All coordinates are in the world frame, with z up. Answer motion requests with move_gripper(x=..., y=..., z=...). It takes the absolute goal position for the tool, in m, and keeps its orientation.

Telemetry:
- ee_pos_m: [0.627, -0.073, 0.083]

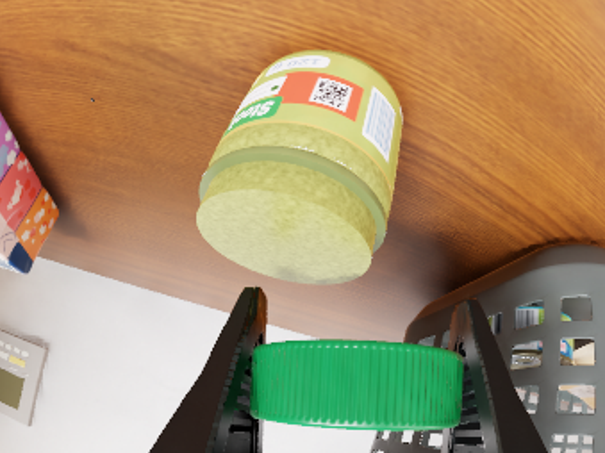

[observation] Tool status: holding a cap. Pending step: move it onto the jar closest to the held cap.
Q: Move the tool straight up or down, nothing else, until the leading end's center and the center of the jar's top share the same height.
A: move_gripper(x=0.627, y=-0.073, z=0.054)
